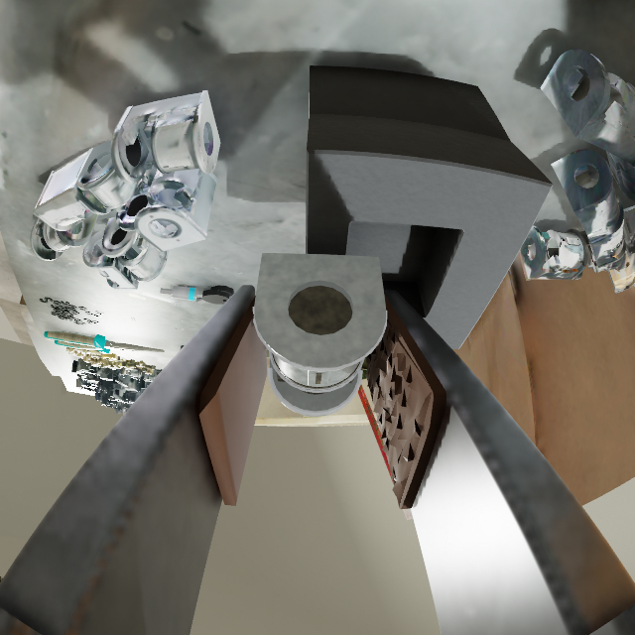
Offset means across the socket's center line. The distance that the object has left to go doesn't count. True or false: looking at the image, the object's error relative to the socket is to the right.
False

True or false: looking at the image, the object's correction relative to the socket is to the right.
True

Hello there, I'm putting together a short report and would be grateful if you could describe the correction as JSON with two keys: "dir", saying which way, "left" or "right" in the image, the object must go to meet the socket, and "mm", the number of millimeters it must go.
{"dir": "right", "mm": 23.6}

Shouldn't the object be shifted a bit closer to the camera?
No

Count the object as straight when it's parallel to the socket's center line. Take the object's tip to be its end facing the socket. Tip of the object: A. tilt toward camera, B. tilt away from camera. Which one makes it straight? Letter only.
B

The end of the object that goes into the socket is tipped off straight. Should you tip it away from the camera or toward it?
away
